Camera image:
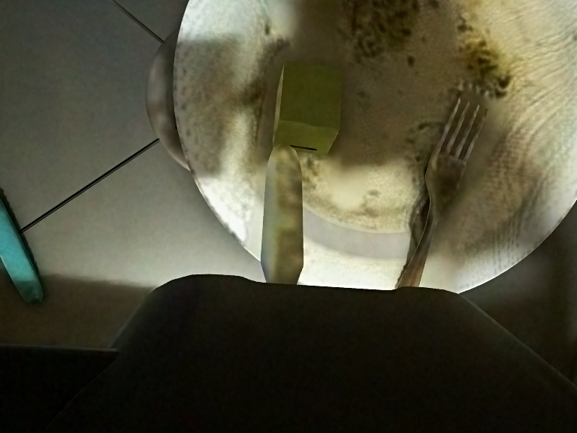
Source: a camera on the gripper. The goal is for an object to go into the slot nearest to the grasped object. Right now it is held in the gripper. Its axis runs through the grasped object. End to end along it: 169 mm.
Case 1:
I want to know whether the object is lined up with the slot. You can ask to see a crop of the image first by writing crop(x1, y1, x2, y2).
crop(180, 60, 370, 250)
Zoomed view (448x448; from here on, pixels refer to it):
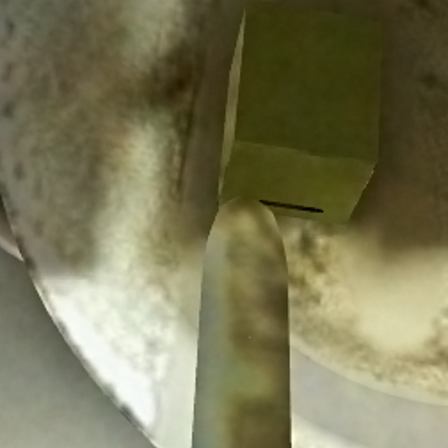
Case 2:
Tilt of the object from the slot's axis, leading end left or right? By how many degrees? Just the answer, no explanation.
2.1 degrees left
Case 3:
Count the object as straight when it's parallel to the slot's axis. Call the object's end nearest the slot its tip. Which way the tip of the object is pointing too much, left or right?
It points too much to the left.
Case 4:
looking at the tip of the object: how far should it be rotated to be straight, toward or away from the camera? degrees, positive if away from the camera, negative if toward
-20.7°
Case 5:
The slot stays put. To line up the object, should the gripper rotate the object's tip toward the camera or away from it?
Rotate the tip 20.7° toward the camera.
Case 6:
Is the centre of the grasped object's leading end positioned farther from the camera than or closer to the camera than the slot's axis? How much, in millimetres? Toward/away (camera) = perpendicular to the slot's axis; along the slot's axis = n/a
21 mm closer
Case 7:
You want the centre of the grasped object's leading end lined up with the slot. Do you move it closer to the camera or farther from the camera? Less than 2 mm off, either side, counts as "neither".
farther
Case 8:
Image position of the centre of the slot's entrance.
(286, 205)
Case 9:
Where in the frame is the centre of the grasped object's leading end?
(247, 197)
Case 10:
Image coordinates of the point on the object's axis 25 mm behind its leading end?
(244, 273)
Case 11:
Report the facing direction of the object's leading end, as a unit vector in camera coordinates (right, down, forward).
[0.02, -0.74, 0.67]
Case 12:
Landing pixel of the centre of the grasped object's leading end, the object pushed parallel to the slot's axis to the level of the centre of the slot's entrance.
(251, 156)
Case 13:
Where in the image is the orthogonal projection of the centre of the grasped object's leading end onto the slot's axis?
(283, 244)
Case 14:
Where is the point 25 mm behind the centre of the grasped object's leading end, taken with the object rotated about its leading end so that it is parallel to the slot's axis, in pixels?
(239, 298)
